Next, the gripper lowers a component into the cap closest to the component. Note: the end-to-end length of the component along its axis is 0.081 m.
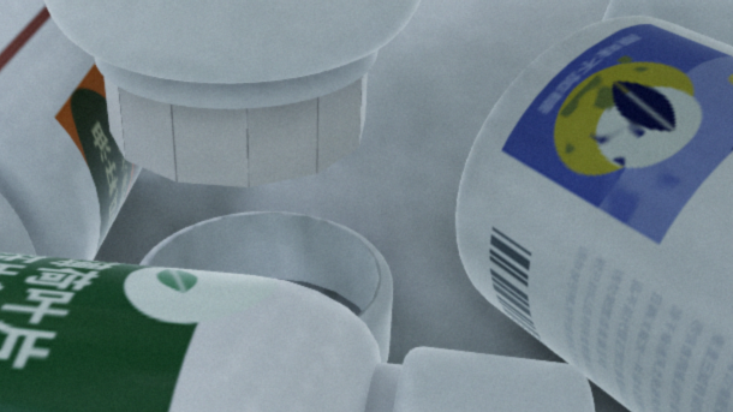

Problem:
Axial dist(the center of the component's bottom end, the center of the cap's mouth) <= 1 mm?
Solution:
No
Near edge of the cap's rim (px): (265, 348)
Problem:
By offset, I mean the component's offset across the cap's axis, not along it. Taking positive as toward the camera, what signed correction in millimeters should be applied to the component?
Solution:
-3.2 mm
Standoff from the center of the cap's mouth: 26.8 mm
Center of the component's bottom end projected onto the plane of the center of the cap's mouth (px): (248, 287)
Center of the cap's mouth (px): (260, 274)
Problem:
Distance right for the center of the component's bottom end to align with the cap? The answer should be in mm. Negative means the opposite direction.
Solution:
2.0
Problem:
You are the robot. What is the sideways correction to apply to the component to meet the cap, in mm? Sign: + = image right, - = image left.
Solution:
+2.0 mm
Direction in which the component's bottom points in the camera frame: [0.01, 0.83, 0.56]
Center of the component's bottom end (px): (238, 124)
